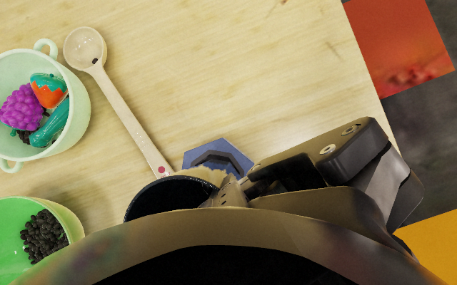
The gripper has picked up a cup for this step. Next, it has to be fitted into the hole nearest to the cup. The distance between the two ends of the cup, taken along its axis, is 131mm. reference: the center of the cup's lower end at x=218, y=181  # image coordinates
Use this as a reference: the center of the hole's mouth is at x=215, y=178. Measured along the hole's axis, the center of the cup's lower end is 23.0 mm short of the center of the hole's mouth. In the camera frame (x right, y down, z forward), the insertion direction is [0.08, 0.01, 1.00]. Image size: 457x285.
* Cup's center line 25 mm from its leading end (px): x=214, y=187
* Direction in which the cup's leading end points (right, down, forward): [0.12, -0.09, 0.99]
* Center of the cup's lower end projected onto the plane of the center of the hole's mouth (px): x=220, y=178
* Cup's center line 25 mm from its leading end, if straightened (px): x=215, y=185
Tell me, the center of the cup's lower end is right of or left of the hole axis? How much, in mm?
6 mm right
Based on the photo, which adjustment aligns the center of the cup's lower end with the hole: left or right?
Left
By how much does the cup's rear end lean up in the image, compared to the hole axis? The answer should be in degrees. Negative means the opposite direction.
-5
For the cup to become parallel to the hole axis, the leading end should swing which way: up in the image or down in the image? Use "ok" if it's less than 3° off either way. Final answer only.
Down
